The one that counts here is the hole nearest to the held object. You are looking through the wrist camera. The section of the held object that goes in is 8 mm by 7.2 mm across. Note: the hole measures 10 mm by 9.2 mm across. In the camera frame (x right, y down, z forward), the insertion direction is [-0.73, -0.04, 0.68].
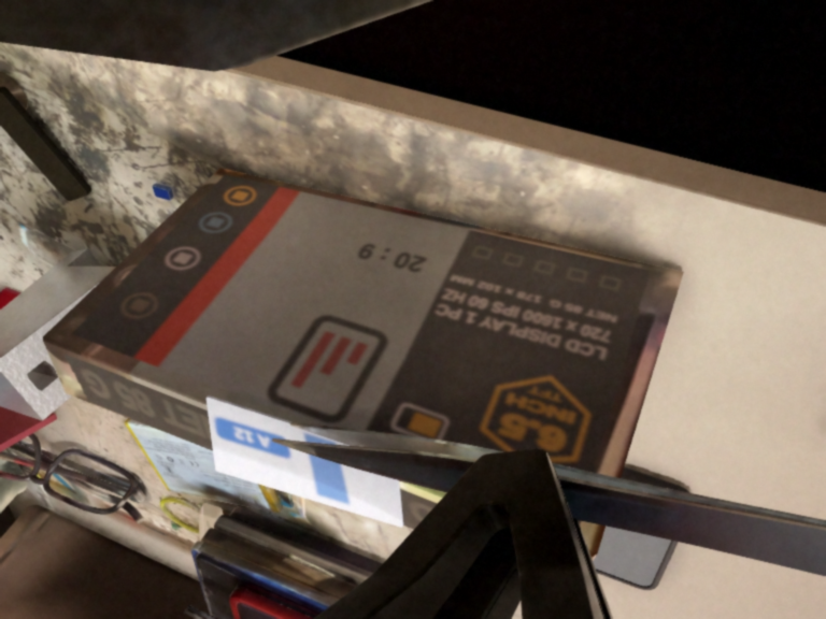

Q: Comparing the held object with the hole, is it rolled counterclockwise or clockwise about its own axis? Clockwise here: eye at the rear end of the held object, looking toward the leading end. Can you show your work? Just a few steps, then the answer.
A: Across its leading end, its midline runs from (271,440) to (291,422)
Matched to the hole, that would run from (272,442) to (291,421)
So it's rolled about 6° clockwise
=> clockwise
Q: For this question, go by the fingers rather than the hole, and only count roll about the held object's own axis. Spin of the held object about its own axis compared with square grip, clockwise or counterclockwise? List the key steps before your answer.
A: Across its leading end, its midline runs from (271,440) to (291,422)
Square in the fingers, that would run from (272,442) to (291,421)
So it's rolled about 6° clockwise
=> clockwise
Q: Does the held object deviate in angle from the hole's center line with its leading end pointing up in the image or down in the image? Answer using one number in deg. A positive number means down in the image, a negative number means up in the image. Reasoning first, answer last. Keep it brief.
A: Leading end at (281,431)
50 mm back along its center line: (417,460)
If it were straight, that would be at (416,464)
The difference has a component of 3.7 px up in the image
At about 4.48 px/mm, that's 3.7 / 4.48 = 0.8 mm
Its rear end leans asin(0.8 / 50) = 1° that way, so its leading end points down in the image
=> 1
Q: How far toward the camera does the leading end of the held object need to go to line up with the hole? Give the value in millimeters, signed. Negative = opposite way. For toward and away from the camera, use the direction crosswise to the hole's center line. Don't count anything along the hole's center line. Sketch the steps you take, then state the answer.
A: Leading end at (281,431), hole at (43,375)
Gap along the axis ≈ 151.1 mm
Pushed straight in, it lands at (52,376)
Its miss has a component of 9.4 px away from the camera
Scale that way ≈ 2.5 px/mm
Offset = 9.4 / 2.5 = 3.8 mm
=> 3.8
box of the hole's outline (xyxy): [27, 360, 57, 390]
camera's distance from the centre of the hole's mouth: 34.5 cm
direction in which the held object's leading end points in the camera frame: [-0.73, -0.02, 0.68]
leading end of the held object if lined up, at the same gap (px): (270,430)
